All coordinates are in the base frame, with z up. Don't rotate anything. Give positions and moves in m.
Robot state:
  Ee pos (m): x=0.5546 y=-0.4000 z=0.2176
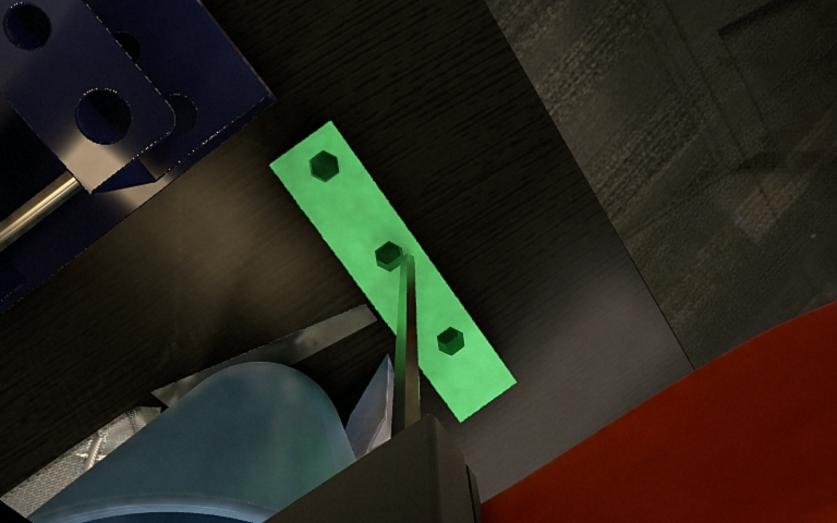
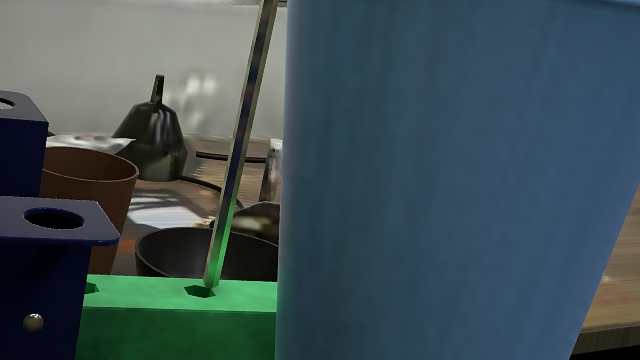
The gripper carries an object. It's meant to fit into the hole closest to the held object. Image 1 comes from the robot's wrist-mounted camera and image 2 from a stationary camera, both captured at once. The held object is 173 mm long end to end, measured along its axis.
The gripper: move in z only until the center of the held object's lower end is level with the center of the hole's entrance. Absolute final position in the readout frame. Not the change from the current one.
x=0.5546 y=-0.4000 z=0.2173
